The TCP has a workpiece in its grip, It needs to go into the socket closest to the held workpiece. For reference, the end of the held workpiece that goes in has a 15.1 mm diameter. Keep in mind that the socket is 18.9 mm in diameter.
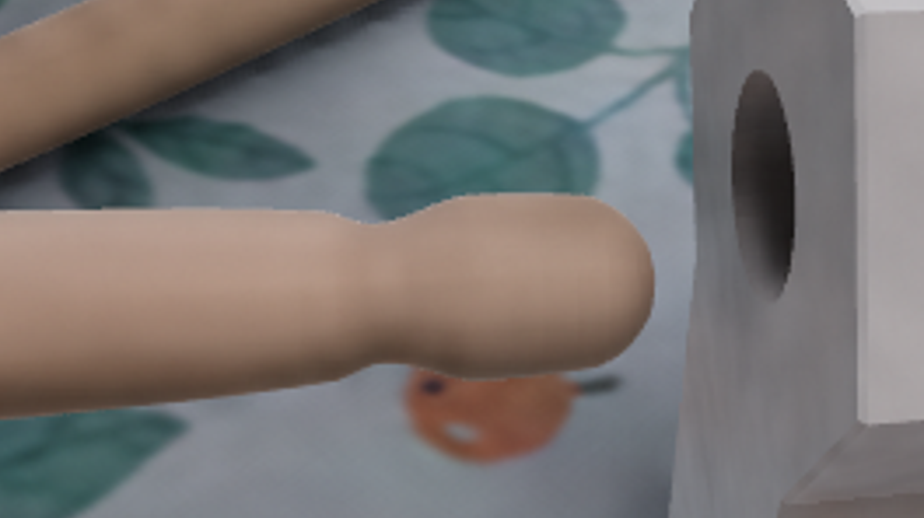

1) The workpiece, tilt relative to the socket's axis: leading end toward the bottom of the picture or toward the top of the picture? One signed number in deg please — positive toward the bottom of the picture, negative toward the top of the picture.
0

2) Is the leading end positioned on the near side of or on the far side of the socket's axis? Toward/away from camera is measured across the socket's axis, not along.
Far side

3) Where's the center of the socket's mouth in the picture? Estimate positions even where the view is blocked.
(761,188)

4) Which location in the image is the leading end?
(655,278)

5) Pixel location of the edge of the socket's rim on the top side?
(754,69)

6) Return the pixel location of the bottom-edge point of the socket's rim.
(767,305)

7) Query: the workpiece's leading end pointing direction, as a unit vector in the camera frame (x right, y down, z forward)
[0.96, -0.06, 0.27]

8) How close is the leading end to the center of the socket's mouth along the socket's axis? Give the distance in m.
0.0077 m

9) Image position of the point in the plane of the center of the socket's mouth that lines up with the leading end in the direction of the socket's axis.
(744,272)

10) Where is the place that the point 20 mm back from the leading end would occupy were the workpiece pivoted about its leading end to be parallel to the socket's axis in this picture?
(413,293)
